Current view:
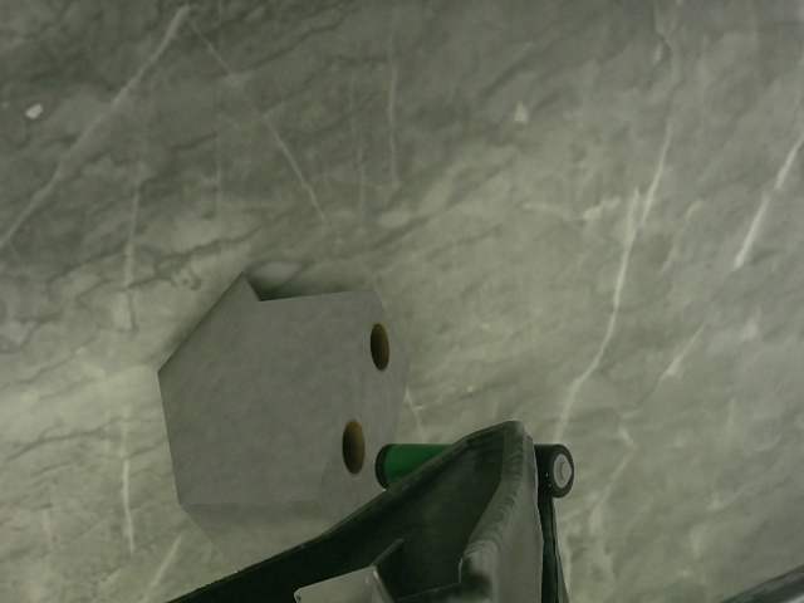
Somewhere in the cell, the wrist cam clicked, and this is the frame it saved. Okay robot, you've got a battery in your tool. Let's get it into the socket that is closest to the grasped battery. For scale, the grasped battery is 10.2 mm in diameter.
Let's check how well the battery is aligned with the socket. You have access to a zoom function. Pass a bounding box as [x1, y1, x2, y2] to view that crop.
[290, 370, 470, 550]
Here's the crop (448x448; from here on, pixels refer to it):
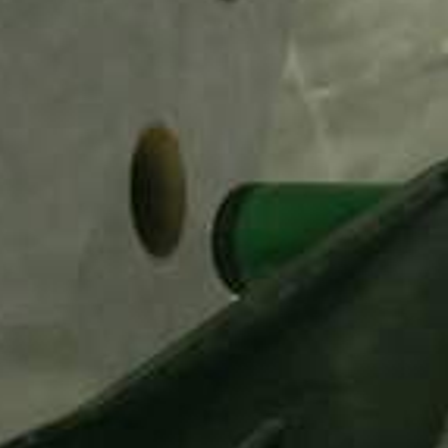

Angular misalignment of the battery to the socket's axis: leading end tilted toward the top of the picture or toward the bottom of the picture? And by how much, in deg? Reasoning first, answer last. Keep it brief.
Leading end at [243, 240]
10 mm back along its center line: [333, 242]
If it were straight, that would be at [350, 235]
The difference has a component of 5.4 px toward the bottom of the picture
At about 11.92 px/mm, that's 5.4 / 11.92 = 0.5 mm
Its rear end leans asin(0.5 / 10) = 3° that way, so its leading end points toward the top of the picture
Answer: Up, 3 deg

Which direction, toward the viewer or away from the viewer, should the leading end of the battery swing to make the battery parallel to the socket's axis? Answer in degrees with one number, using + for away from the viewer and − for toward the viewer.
-17

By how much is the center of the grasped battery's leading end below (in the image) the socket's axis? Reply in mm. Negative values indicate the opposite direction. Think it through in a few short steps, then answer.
Leading end at [243, 240], socket at [158, 192]
Gap along the axis ≈ 9.0 mm
Pushed straight in, it lands at [149, 244]
Its miss has a component of 51.2 px toward the bottom of the picture
Scale that way ≈ 11.35 px/mm
Offset = 51.2 / 11.35 = 4.5 mm
Answer: 4.5

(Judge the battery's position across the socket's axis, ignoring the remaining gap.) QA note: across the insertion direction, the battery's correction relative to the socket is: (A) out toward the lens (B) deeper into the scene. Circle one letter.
B
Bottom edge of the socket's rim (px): [161, 258]
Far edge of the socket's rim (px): [185, 191]
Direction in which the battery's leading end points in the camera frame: [-0.77, 0.09, 0.63]
